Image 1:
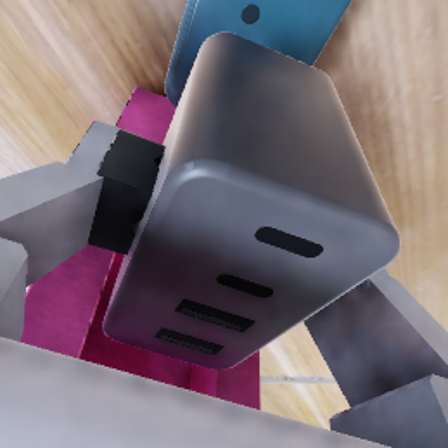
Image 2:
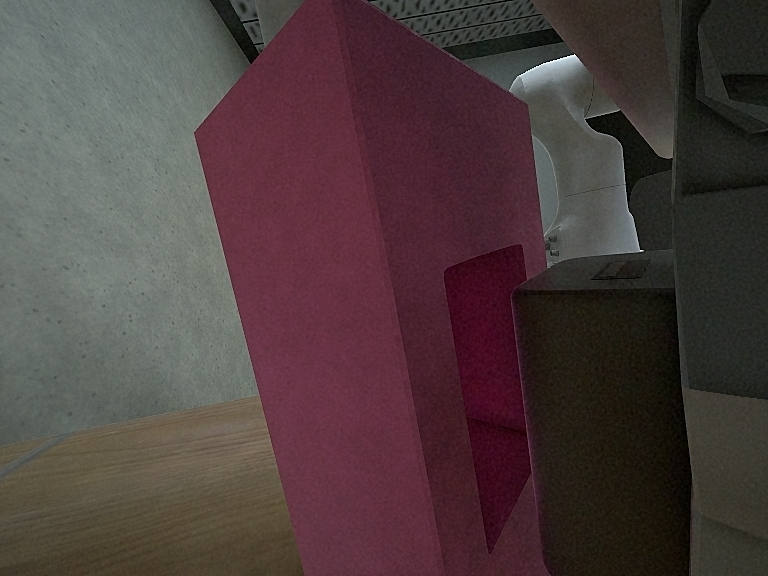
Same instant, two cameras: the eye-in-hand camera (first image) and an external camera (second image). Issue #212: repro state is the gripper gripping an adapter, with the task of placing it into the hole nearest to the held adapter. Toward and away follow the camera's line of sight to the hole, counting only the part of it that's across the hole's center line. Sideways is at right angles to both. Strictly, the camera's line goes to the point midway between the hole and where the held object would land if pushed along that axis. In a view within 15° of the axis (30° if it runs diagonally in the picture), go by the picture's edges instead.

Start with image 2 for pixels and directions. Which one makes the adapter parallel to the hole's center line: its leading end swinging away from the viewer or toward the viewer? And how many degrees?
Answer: toward, 1.1°
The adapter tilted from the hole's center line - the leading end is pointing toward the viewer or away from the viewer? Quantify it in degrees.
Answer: away, 1.1°
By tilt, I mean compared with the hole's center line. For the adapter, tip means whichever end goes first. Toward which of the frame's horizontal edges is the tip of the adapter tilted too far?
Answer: Toward the top edge
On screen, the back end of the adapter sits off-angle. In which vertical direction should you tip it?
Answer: Up
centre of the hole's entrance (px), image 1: (165, 291)
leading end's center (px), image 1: (176, 273)
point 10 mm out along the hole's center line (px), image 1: (175, 273)
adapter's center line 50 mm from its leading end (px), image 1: (279, 118)
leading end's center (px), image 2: (548, 395)
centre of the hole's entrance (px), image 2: (508, 375)
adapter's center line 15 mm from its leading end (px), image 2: (666, 418)
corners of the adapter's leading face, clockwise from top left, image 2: (501, 290), (558, 259), (578, 461), (535, 566)
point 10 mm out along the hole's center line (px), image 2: (568, 383)
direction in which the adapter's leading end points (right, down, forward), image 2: [-0.71, 0.03, 0.70]
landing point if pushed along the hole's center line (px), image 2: (507, 388)
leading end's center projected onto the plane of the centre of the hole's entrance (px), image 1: (169, 285)
